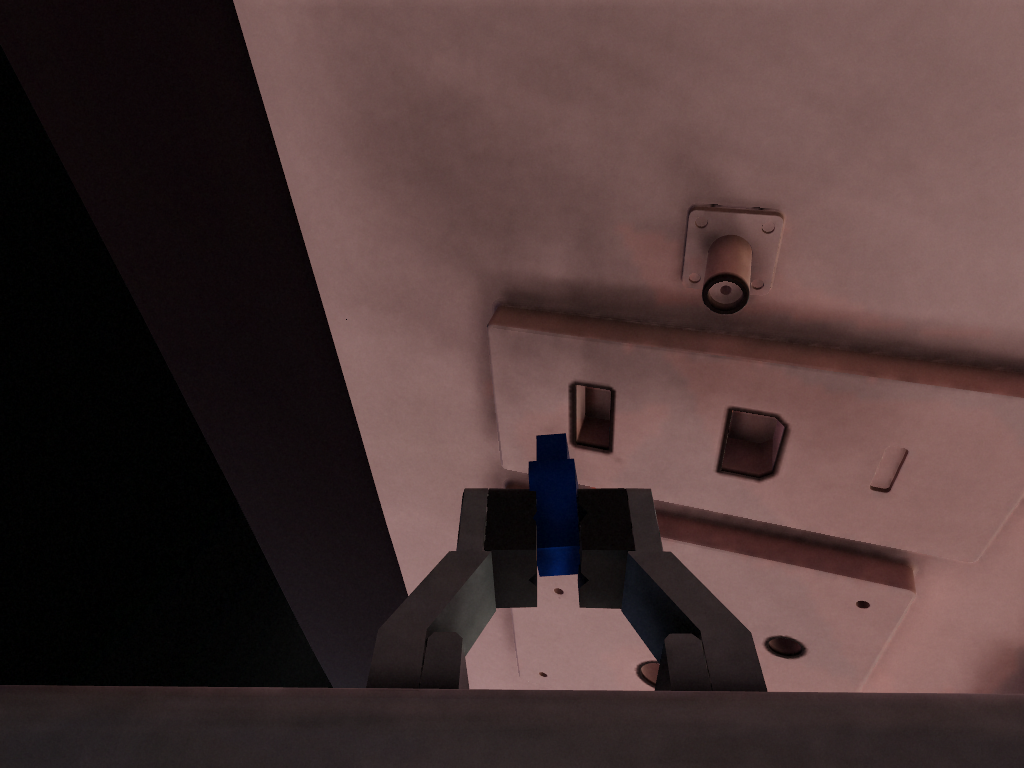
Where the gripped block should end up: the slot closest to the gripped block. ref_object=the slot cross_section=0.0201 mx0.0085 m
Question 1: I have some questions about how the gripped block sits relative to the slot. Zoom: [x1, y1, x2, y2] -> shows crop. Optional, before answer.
[370, 220, 740, 590]
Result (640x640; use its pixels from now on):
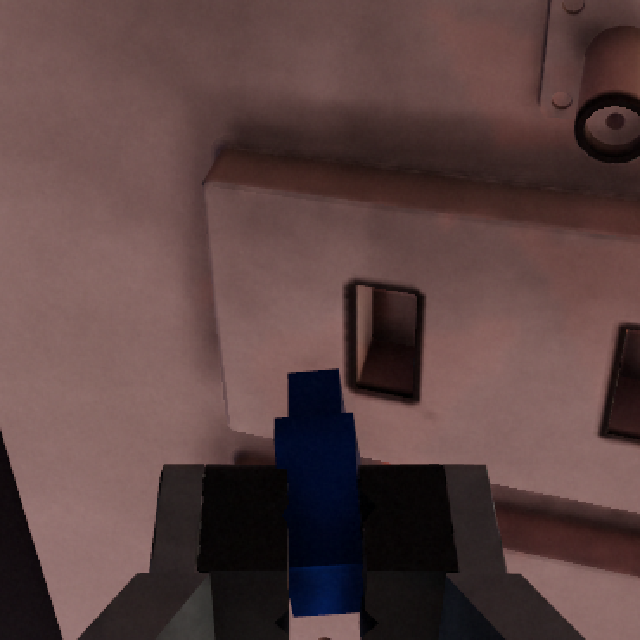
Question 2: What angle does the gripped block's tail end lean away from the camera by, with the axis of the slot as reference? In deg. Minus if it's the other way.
-4
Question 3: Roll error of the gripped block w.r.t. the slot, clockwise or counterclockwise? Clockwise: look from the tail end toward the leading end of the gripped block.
counterclockwise
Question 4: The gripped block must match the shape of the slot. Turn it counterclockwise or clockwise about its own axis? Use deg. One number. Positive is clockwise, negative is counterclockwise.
+6
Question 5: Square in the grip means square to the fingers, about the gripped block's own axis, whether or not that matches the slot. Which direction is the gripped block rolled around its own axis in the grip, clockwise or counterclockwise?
counterclockwise
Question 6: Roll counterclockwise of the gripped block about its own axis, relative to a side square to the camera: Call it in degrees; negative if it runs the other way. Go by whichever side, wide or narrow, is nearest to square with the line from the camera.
+6
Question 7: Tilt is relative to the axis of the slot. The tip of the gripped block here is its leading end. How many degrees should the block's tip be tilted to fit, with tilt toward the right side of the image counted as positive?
16°
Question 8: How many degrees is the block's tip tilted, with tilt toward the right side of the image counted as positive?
-16°
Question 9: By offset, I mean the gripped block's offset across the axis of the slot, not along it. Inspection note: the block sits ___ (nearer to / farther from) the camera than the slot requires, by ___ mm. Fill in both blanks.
Nearer to, 2 mm
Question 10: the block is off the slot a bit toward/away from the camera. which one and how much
toward, 2 mm
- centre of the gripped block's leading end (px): (321, 418)
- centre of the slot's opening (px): (384, 344)
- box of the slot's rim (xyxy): [354, 285, 416, 398]
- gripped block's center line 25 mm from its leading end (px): (327, 584)
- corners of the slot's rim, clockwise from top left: (354, 285), (416, 295), (412, 398), (355, 388)
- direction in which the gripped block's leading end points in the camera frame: [0.02, -0.66, 0.75]
